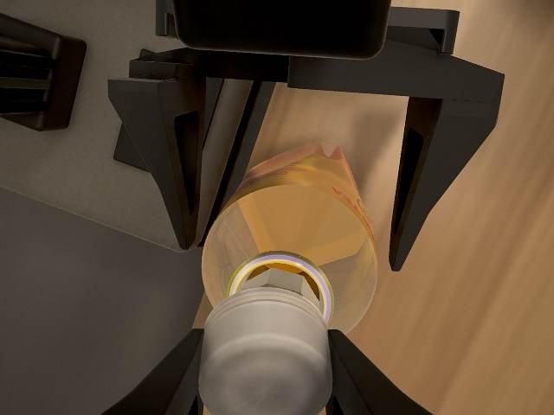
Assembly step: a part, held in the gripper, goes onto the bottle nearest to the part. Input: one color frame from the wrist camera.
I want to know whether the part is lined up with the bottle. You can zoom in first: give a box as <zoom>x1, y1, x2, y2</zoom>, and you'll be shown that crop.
<zoom>150, 215, 350, 415</zoom>
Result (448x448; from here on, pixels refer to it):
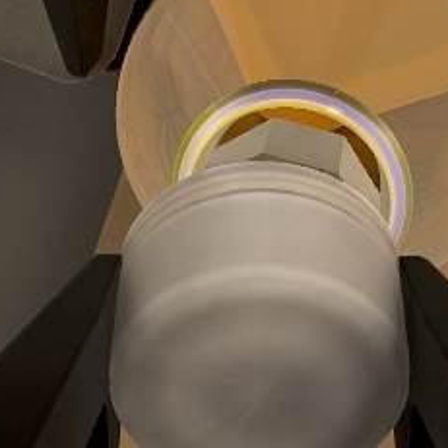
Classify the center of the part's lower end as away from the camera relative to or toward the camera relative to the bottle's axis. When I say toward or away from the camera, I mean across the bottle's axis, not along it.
Toward
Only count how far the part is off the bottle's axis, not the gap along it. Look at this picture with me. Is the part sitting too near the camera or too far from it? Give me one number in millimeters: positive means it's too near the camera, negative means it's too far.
+3.0 mm
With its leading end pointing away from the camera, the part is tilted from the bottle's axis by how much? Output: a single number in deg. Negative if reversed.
-12
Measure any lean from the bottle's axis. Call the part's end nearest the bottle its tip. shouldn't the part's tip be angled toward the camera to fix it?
no
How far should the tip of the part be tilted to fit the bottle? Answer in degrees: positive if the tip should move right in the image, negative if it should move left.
+11°
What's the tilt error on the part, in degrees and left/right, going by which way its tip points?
11° left
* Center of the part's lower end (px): (259, 275)
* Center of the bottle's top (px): (277, 247)
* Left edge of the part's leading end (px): (119, 254)
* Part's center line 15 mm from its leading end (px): (260, 386)
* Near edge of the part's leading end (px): (295, 163)
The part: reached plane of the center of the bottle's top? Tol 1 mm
No
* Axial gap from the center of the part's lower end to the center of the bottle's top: 13.1 mm
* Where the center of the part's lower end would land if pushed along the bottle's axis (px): (274, 222)
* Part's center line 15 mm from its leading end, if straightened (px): (238, 353)
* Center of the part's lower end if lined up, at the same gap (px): (263, 303)
